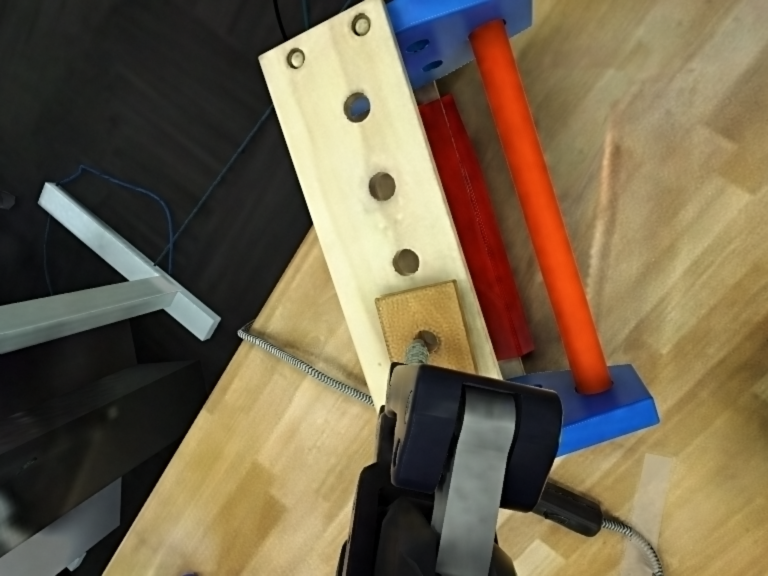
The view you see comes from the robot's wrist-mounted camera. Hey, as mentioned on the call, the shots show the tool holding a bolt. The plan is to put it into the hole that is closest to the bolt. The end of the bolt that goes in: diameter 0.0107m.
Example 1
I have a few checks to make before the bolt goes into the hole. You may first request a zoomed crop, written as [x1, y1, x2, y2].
[380, 280, 480, 380]
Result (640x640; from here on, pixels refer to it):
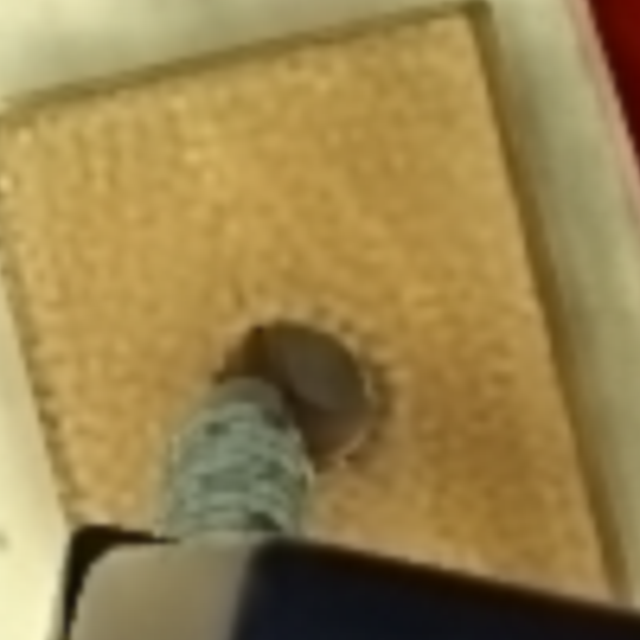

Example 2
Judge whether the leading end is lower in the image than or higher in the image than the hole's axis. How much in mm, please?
higher, 0.8 mm

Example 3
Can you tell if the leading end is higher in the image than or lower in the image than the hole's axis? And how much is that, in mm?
higher, 0.8 mm

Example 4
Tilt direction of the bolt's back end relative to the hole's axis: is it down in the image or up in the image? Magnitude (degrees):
down, 13.0 degrees

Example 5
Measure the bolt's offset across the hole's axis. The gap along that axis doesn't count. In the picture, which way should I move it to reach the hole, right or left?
right
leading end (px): [245, 417]
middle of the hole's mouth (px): [291, 401]
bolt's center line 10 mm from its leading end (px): [237, 486]
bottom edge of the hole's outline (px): [290, 477]
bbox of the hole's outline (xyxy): [214, 325, 369, 477]
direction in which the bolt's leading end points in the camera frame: [0.13, -0.39, 0.91]
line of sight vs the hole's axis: 20.3 degrees
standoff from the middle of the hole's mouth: 7.5 mm
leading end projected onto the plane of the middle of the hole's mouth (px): [267, 390]
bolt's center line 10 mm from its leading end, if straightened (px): [214, 456]
